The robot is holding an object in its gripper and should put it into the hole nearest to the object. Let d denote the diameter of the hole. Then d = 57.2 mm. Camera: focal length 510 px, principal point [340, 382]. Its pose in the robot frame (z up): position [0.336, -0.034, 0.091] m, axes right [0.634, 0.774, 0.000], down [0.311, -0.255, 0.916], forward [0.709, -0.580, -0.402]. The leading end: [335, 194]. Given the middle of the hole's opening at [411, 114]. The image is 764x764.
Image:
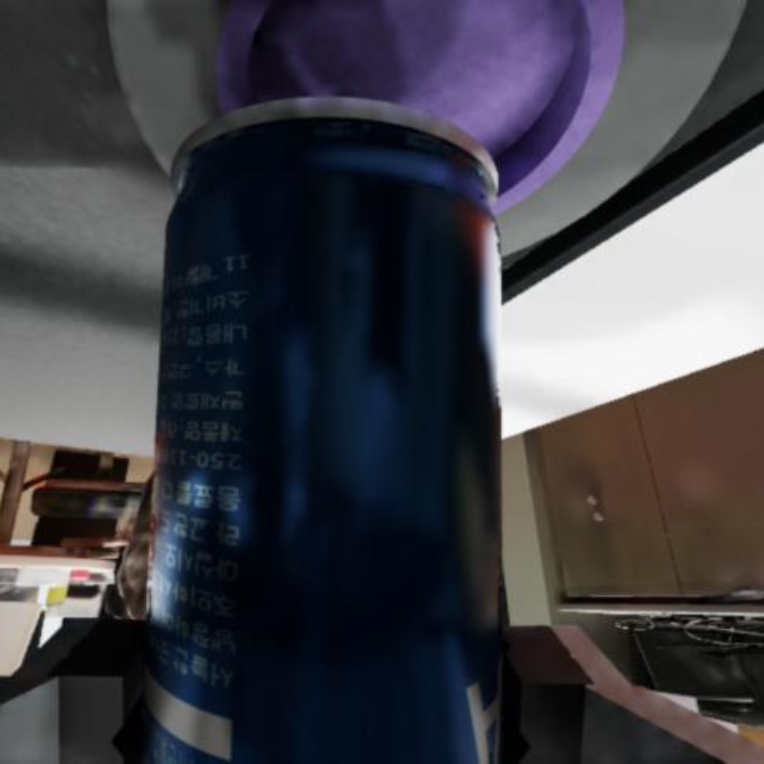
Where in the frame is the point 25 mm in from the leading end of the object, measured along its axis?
[331, 343]
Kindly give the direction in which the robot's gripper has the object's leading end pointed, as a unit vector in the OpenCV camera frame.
[0.02, -1.00, 0.08]
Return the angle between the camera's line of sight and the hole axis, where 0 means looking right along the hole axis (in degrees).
39
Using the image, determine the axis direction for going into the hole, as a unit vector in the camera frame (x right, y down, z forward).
[0.00, -0.92, 0.40]
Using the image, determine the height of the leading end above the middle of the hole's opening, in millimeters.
16
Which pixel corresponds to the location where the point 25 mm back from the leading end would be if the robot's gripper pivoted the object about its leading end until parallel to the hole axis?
[334, 325]
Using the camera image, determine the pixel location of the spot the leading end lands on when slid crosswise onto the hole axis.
[416, 182]
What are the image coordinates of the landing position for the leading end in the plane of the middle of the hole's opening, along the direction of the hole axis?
[335, 126]
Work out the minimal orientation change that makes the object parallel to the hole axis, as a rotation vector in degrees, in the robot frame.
[-13, -14, 0]
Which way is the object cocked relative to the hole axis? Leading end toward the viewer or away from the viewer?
toward
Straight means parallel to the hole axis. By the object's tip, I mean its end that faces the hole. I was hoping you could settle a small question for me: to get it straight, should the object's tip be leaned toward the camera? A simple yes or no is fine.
No
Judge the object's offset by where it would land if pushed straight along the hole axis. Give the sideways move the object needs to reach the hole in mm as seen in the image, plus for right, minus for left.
+13 mm
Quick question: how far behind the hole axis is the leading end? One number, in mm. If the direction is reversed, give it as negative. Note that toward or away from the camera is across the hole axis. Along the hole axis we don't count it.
+1
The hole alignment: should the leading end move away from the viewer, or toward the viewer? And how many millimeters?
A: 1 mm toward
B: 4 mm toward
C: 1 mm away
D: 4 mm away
A
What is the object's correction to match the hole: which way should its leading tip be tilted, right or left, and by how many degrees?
Left, 3 degrees
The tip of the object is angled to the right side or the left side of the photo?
It is angled to the right side.
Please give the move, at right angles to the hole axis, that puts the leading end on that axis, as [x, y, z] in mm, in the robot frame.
[6.5, 11.8, 0.0]
